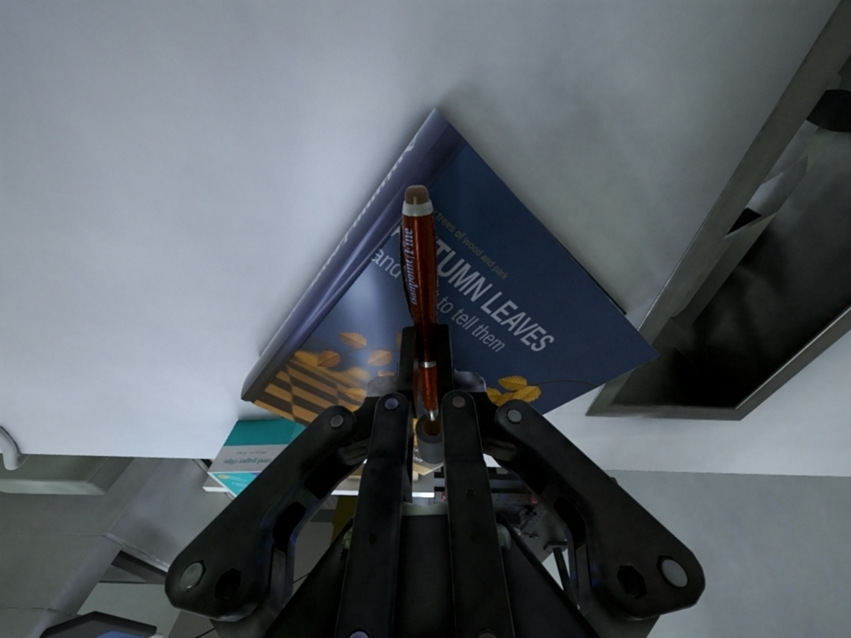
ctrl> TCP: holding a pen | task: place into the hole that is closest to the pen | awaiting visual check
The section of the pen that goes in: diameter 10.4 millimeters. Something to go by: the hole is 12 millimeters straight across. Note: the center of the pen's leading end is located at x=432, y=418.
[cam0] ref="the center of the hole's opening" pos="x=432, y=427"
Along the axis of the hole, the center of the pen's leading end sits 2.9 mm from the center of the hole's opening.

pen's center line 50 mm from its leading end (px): x=427, y=363
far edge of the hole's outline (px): x=432, y=418
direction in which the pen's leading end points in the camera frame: [0.06, 0.79, 0.61]
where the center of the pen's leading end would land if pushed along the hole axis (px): x=432, y=421
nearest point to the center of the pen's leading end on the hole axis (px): x=432, y=424
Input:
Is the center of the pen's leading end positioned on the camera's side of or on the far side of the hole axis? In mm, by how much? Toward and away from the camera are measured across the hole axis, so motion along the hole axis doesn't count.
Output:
far side, 4 mm
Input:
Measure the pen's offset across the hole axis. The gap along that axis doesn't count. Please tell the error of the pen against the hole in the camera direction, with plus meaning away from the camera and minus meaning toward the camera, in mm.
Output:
+4 mm
